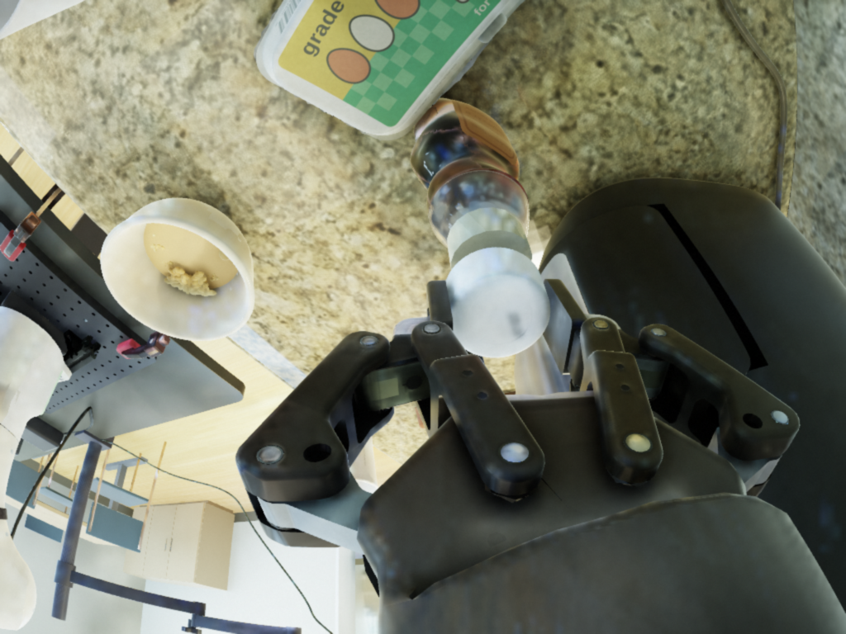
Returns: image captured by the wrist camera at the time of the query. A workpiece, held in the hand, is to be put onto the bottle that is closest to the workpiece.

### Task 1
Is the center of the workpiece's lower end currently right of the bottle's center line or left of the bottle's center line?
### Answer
left
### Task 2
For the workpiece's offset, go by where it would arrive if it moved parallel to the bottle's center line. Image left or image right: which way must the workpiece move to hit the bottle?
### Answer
Image right
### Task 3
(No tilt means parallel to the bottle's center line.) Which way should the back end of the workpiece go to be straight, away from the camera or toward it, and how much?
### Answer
Away from the camera, 15 degrees.
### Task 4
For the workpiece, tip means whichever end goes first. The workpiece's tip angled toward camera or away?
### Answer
away
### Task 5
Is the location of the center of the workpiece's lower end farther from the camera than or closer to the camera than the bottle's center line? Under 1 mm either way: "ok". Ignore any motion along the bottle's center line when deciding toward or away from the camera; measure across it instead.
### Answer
farther
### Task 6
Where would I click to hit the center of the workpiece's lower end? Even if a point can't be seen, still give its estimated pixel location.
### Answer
(493, 292)
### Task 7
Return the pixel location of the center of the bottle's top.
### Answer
(491, 263)
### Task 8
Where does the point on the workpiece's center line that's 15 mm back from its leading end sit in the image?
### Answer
(498, 312)
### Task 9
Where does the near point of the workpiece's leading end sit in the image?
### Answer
(482, 248)
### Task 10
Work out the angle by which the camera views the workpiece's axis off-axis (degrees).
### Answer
32 degrees
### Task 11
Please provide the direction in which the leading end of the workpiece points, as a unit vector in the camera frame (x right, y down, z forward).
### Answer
[0.01, -0.55, 0.83]
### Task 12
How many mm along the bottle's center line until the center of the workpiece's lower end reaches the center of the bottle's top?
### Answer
13.7 mm
